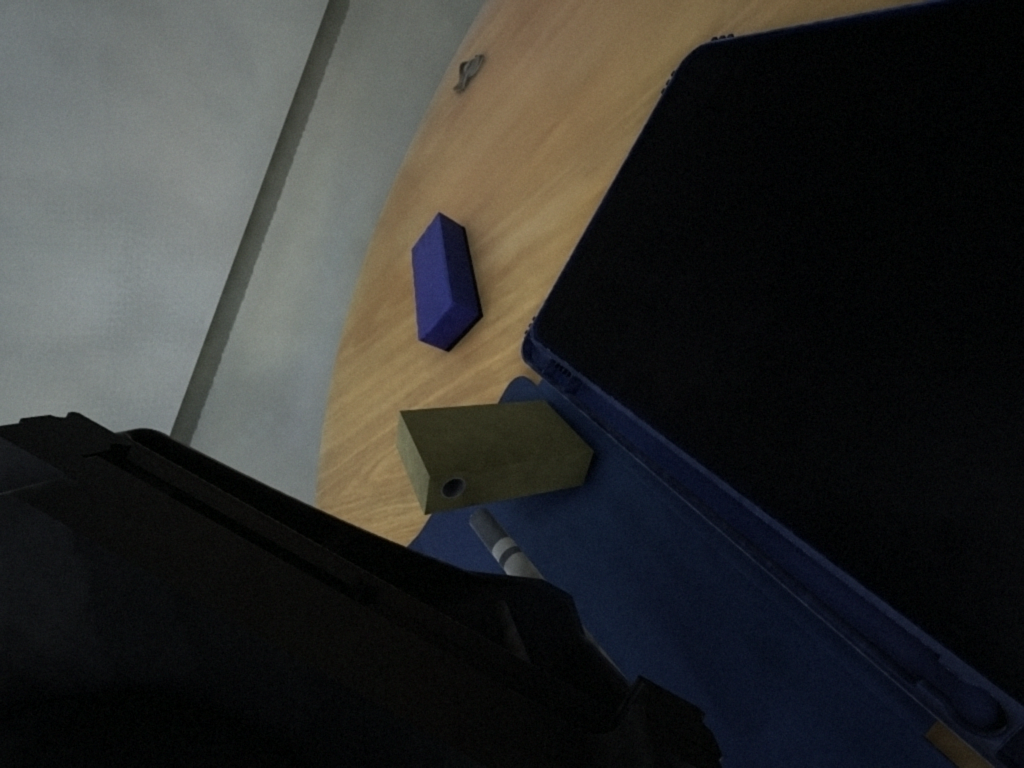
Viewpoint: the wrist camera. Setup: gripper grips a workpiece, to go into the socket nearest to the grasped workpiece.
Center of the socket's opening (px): [453, 488]
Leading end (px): [478, 516]
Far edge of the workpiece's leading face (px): [482, 523]
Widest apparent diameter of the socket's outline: 24 px
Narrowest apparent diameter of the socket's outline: 16 px
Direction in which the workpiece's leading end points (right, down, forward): [-0.54, -0.40, 0.74]
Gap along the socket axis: 14.7 mm
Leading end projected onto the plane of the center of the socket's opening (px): [465, 492]
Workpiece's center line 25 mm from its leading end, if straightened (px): [505, 565]
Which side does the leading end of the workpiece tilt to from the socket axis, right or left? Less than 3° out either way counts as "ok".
Left
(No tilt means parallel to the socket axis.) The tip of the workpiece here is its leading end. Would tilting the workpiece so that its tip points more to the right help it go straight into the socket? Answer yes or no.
yes
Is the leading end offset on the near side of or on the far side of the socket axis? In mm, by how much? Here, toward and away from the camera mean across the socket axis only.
Far side, 5.8 mm
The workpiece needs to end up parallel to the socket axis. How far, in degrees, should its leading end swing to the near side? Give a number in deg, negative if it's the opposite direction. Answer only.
+1
